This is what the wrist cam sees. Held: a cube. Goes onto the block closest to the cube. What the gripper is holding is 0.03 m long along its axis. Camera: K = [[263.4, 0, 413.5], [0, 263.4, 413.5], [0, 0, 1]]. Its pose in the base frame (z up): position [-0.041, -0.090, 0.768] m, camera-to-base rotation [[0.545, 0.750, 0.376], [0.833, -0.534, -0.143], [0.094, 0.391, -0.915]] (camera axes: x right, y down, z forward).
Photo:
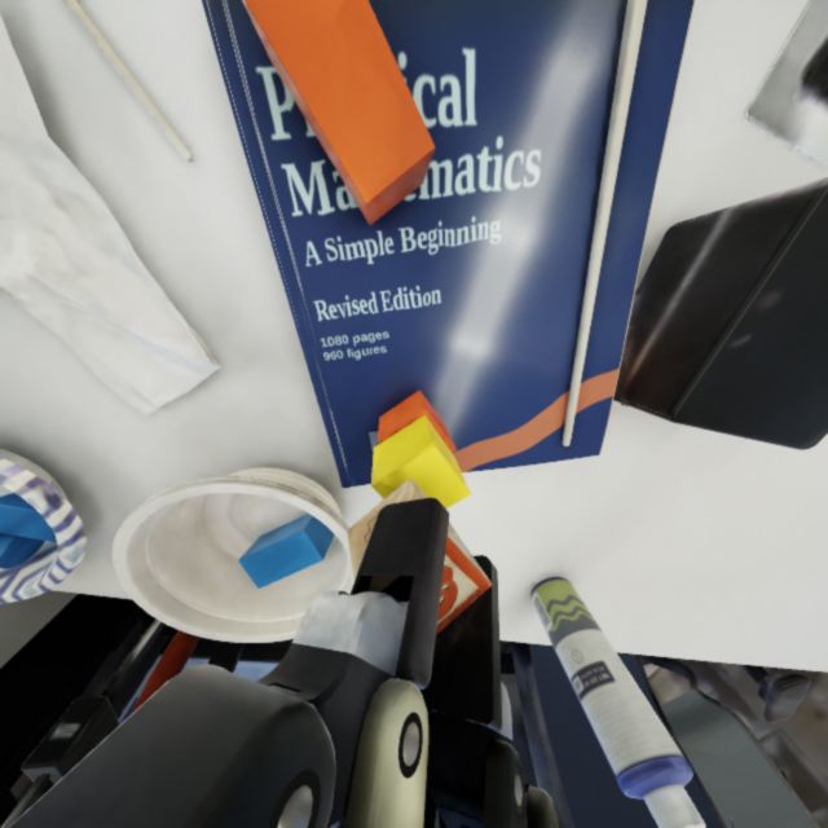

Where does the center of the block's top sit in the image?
(422, 490)
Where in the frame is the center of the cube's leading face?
(401, 525)
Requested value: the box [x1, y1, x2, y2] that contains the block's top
[369, 445, 472, 530]
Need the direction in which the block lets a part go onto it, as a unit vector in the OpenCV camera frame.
[-0.09, -0.39, 0.92]
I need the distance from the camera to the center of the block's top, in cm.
11.1 cm
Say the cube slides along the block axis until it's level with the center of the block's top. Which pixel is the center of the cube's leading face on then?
(399, 508)
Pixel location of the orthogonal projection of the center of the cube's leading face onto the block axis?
(425, 507)
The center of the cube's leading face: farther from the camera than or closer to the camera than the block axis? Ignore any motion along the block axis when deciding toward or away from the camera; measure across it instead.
Farther
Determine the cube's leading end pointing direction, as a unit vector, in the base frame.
[-0.06, -0.24, -0.97]
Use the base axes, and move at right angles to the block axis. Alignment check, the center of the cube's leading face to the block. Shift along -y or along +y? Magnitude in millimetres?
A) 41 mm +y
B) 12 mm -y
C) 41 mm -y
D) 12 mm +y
D
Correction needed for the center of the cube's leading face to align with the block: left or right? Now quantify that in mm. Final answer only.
Right, 10 mm
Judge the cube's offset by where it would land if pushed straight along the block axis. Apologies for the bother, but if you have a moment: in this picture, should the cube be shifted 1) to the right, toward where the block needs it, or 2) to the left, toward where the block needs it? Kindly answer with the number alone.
1
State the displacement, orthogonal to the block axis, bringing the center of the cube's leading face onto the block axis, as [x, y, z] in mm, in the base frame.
[-1.7, 12.4, 0.0]
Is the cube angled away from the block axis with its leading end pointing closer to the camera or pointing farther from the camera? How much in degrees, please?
Farther, 4 degrees
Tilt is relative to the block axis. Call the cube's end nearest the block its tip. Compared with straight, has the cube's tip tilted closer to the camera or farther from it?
Farther from the camera.
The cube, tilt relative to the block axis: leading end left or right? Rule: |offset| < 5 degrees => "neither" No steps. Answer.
Left
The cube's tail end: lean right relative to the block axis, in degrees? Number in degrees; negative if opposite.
14
